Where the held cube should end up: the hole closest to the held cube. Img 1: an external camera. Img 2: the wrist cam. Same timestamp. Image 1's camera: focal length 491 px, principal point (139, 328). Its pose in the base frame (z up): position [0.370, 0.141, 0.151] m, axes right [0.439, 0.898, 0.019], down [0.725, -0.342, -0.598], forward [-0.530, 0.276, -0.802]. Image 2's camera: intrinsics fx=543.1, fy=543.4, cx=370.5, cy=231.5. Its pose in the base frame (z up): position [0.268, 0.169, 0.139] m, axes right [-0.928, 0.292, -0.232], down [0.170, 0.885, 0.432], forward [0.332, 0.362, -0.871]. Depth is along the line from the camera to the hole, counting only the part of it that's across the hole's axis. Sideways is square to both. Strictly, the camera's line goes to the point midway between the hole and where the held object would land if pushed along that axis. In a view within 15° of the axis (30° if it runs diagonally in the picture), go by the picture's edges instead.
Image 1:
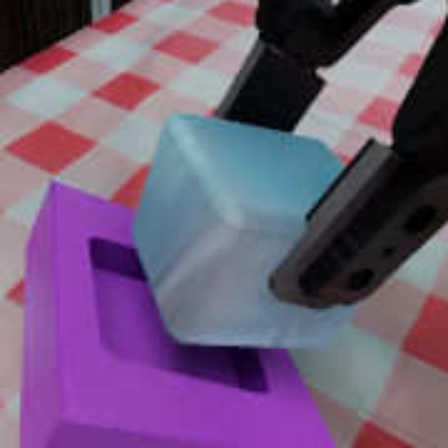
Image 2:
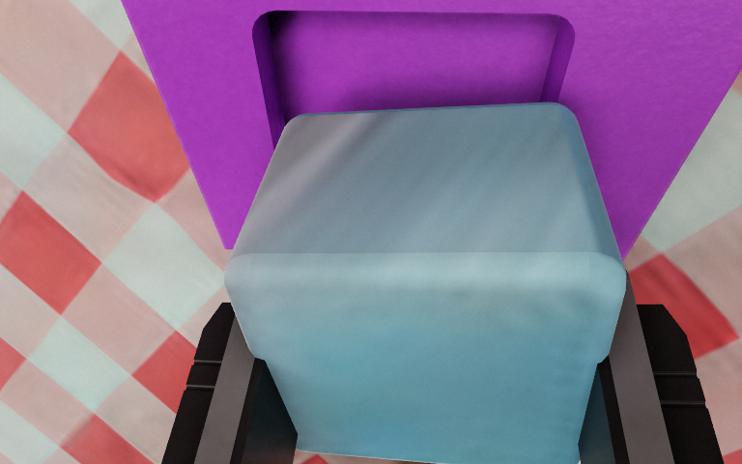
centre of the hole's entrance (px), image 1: (179, 310)
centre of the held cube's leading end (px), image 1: (225, 287)
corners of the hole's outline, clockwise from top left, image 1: (86, 231), (228, 278), (281, 398), (102, 358)
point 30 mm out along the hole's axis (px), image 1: (234, 229)
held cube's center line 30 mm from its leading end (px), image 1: (270, 202)
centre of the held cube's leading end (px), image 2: (429, 218)
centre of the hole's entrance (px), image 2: (405, 141)
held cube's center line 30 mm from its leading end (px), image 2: (423, 339)
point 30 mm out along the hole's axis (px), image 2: (400, 269)
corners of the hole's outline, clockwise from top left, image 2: (238, 9), (588, 14), (519, 230), (289, 221)
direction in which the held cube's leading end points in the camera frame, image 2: [0.11, -0.67, 0.73]
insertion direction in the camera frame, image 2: [0.07, -0.80, 0.60]
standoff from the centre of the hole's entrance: 9.2 mm
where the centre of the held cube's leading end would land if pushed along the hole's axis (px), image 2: (429, 185)
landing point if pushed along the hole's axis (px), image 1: (210, 309)
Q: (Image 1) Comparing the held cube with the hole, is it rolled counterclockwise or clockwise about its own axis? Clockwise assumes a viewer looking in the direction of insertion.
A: counterclockwise
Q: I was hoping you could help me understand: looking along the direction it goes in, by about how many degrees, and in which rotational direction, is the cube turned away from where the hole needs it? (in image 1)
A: 6.0° counterclockwise
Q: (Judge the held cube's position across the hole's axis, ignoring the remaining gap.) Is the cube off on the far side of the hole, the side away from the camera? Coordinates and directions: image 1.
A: Yes
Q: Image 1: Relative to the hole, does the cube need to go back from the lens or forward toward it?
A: Forward toward the lens, 11.5 mm.
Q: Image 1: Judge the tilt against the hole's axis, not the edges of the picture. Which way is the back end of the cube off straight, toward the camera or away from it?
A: Toward the camera, by 7.7°.
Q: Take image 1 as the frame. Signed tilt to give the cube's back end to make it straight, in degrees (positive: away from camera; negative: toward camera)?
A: +7.7°
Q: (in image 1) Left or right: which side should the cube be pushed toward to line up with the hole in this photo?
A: left
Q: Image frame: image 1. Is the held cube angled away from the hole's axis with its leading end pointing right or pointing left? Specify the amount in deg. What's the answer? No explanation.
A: right, 7.3 degrees
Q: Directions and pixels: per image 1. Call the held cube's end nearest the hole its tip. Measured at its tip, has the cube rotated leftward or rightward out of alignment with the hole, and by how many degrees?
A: Rightward, 7.3°
